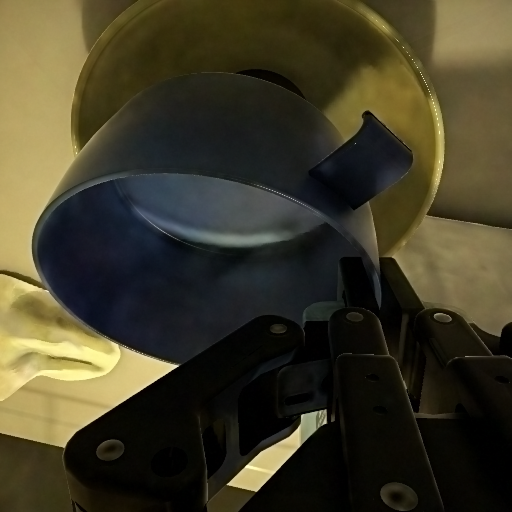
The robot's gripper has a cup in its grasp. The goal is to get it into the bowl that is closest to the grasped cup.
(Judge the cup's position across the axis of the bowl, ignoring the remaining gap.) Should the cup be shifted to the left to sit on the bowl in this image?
No
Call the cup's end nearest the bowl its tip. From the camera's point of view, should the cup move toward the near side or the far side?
Toward the far side.
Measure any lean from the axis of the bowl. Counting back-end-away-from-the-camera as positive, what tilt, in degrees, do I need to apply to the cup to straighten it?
-10 degrees
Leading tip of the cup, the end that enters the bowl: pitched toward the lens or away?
Toward the lens
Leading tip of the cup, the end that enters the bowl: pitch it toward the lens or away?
Away
